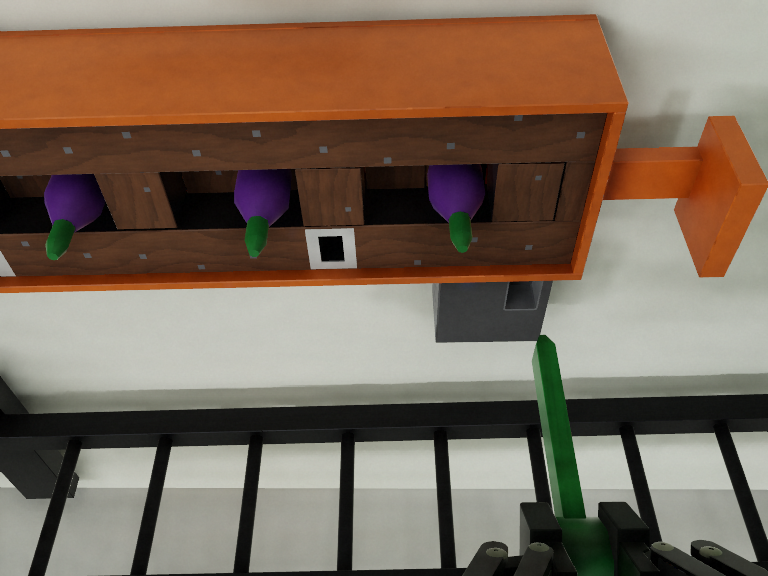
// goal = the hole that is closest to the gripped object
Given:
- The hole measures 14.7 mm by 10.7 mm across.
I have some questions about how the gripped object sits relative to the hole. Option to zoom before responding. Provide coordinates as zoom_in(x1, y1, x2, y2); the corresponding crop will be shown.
zoom_in(390, 220, 640, 470)
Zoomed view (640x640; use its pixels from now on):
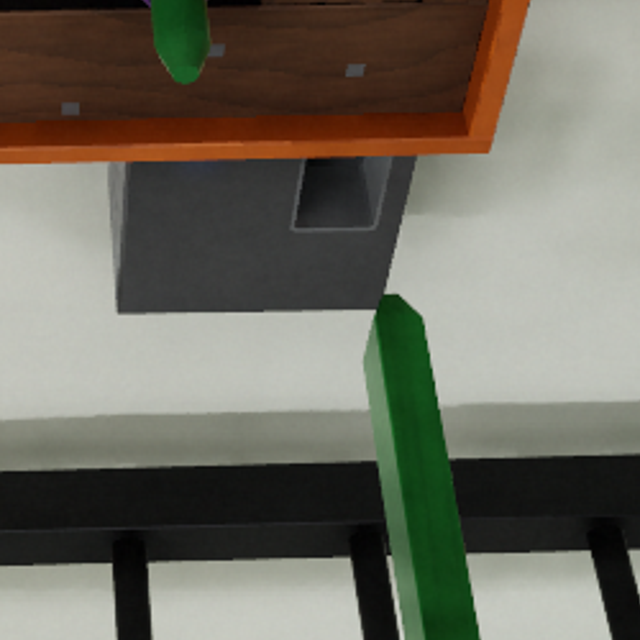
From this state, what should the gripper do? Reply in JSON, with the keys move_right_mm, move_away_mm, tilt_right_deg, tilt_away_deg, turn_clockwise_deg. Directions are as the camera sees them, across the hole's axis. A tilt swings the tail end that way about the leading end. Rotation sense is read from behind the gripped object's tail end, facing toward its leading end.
{"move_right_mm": -3.3, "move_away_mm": 2.3, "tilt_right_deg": 1, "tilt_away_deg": 0, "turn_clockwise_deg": 0}
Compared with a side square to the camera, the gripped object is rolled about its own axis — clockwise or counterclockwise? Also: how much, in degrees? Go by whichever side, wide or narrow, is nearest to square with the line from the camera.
Clockwise, 13.8 deg
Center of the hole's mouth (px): (340, 193)
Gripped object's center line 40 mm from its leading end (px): (435, 600)
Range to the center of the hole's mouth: 25.6 cm
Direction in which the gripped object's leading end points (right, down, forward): [0.00, -0.77, 0.64]
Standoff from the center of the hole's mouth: 20.9 mm
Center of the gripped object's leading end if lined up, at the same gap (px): (361, 321)
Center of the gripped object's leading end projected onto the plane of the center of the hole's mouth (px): (363, 177)
